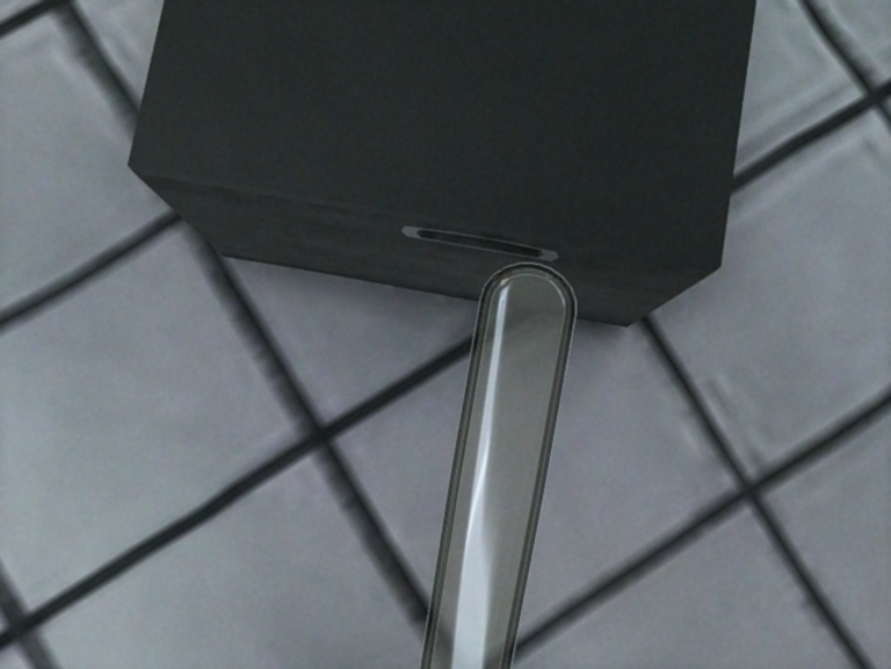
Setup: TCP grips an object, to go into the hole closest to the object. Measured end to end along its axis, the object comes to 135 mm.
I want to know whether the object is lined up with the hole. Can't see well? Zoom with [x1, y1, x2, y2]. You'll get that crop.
[250, 169, 750, 669]
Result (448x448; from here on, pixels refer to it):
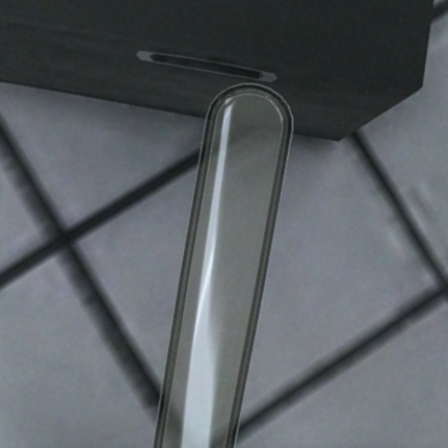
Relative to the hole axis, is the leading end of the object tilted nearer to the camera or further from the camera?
Nearer
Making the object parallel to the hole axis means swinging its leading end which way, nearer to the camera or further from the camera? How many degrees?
Further, 11 degrees
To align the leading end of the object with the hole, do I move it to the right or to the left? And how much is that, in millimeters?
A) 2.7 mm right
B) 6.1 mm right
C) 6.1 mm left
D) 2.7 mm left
C
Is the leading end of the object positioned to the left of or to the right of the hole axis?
Right
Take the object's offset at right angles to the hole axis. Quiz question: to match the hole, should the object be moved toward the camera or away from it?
Toward it
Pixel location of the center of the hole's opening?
[206, 65]
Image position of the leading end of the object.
[256, 84]
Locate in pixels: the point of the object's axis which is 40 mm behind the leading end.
[201, 407]
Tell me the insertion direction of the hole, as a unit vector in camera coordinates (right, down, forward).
[0.17, -0.98, 0.13]
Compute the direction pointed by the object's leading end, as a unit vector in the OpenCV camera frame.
[0.16, -0.98, -0.06]
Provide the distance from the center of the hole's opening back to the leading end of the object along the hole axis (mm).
0.4 mm
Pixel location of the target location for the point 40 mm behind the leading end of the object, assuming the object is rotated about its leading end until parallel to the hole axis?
[201, 425]
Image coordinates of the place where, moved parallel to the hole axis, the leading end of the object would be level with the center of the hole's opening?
[256, 80]
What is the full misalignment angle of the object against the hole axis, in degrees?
11 degrees
